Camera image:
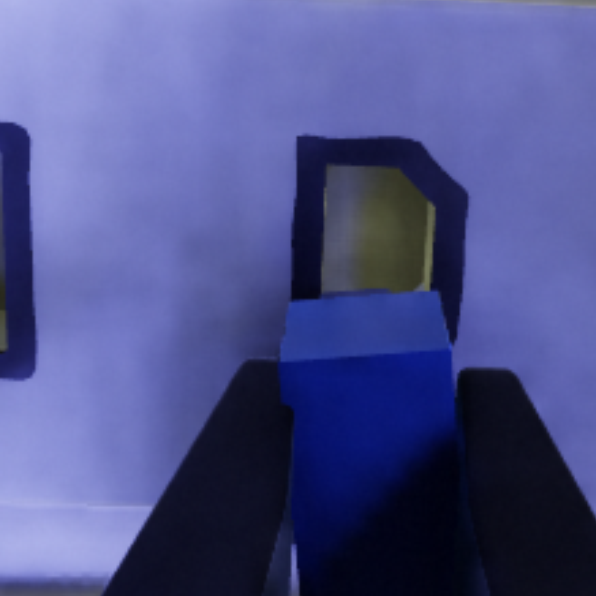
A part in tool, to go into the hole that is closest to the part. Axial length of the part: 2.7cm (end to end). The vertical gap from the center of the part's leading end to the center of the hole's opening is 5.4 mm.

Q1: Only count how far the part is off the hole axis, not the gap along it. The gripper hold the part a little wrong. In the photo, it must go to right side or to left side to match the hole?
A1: Right side
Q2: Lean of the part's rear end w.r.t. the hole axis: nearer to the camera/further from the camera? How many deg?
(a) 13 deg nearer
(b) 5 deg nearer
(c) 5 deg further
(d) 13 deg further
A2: b
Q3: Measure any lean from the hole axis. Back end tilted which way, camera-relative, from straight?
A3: Toward the camera.
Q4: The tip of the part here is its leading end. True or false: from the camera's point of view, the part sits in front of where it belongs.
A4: False
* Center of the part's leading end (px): (372, 378)
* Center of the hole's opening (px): (377, 265)
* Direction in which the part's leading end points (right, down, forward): [-0.03, -0.21, 0.98]
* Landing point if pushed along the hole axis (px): (371, 355)
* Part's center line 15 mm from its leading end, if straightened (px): (374, 455)
